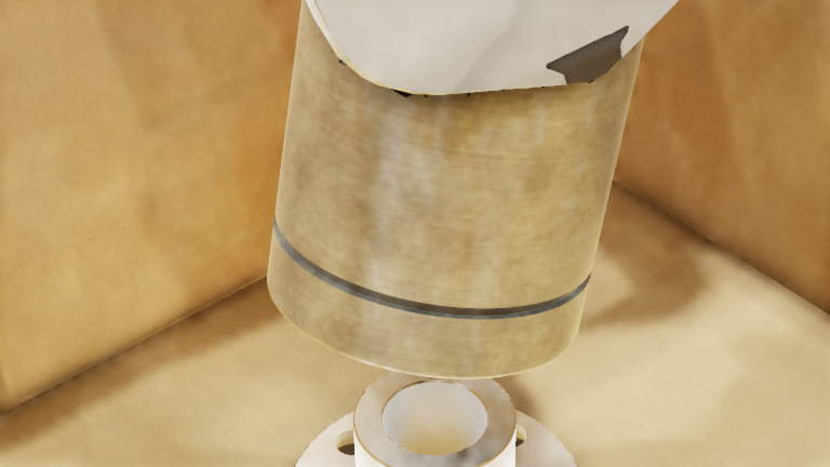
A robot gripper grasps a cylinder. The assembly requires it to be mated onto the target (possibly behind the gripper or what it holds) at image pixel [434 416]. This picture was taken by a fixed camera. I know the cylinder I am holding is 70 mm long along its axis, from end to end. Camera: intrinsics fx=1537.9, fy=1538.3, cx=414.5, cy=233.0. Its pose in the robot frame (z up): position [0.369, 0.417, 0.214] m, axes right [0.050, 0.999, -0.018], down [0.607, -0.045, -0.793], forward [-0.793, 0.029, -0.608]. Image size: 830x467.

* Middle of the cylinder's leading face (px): (423, 298)
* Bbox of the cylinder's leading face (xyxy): [267, 227, 577, 381]
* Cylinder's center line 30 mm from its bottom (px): (453, 128)
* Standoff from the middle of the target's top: 27.1 mm
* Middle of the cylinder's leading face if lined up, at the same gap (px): (433, 296)
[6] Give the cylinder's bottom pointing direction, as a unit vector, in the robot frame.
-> [0.20, -0.18, -0.96]
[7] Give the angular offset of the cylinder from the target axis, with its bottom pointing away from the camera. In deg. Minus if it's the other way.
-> -12.1
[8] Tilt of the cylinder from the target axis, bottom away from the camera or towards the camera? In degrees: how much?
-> Towards, 12.1°
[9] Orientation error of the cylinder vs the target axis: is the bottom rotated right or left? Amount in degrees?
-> Left, 9.8°
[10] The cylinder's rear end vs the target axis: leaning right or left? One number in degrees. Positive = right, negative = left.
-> 9.8
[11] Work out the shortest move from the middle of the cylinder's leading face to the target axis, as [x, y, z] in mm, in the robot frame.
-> [-0.2, 1.6, 0.0]
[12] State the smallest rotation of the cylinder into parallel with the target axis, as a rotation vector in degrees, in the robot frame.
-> [10, 12, 0]
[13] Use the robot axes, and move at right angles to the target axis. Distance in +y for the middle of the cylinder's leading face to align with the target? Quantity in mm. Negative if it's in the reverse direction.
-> 1.6
